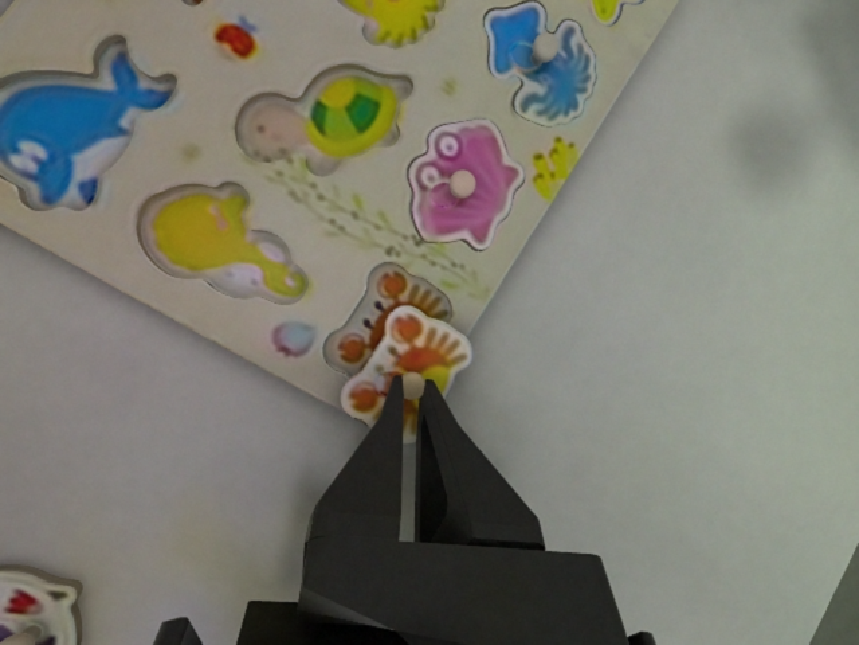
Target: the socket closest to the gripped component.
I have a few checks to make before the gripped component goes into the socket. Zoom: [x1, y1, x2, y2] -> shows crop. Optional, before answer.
[220, 200, 560, 540]
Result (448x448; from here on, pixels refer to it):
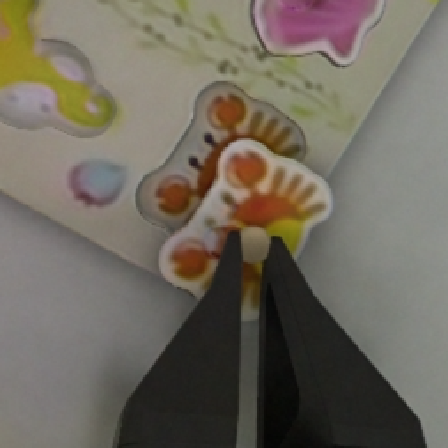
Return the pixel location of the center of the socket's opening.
(222, 172)
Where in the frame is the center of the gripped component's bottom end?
(246, 229)
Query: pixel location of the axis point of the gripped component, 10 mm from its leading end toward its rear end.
(249, 237)
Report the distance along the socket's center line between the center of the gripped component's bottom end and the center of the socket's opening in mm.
Can't tell exactly when looking along the axis: about 0 to 14 mm. A side view would settle it.
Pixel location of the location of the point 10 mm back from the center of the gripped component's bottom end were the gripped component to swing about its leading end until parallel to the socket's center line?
(250, 234)
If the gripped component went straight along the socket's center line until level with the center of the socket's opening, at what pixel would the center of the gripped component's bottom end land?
(243, 225)
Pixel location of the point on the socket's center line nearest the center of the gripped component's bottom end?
(224, 173)
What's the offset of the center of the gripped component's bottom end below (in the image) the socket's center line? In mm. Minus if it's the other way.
+19.4
